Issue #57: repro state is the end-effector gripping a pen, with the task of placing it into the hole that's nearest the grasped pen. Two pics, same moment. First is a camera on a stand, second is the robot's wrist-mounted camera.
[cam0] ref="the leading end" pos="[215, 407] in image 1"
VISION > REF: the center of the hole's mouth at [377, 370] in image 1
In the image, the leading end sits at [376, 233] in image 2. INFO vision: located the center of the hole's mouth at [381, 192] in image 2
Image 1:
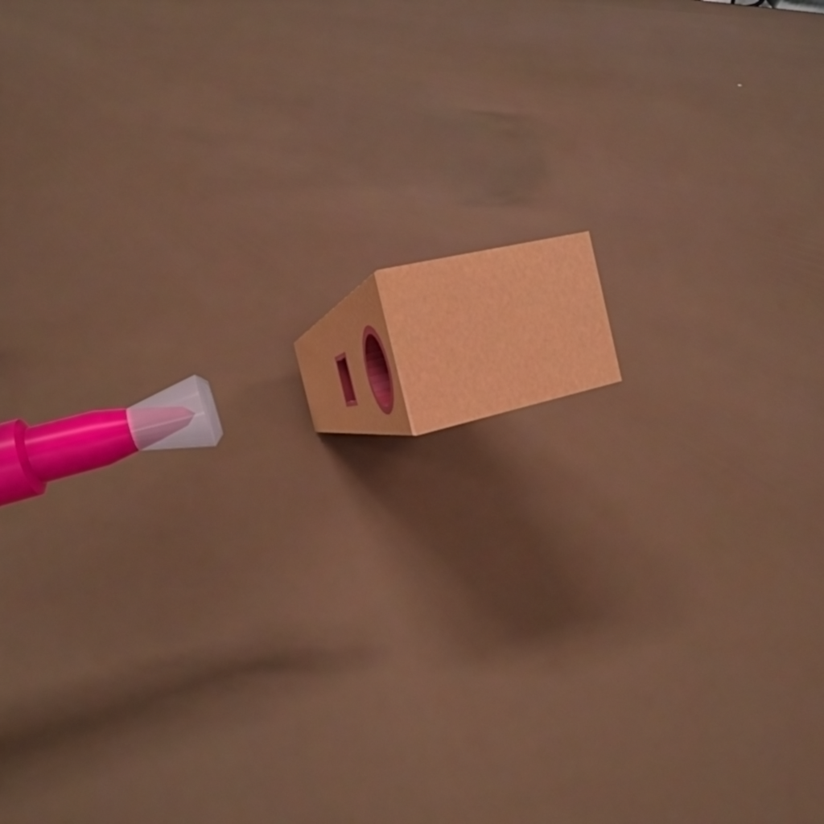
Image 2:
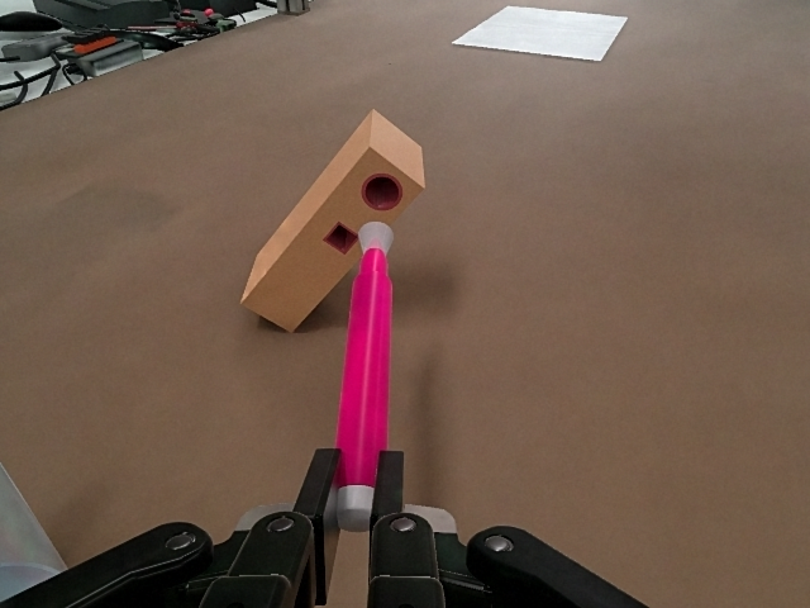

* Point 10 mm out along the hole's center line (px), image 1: [332, 380]
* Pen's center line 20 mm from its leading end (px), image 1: [113, 435]
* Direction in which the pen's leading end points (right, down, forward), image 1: [0.93, -0.27, 0.24]
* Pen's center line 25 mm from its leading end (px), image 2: [373, 270]
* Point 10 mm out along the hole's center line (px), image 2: [381, 202]
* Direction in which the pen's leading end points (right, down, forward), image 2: [0.00, -0.66, 0.75]
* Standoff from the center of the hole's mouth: 34 mm
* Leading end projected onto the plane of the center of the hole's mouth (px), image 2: [378, 196]
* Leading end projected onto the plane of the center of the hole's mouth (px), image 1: [374, 371]
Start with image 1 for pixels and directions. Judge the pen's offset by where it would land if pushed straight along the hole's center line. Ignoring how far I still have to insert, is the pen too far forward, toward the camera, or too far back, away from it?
It's too far back.
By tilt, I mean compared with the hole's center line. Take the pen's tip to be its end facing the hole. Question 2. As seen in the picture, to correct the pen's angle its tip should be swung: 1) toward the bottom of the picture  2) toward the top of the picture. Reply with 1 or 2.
1
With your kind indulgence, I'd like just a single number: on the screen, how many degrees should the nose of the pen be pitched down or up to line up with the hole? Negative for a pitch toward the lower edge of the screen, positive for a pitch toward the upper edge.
-2°
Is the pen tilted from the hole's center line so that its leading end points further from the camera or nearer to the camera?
Nearer
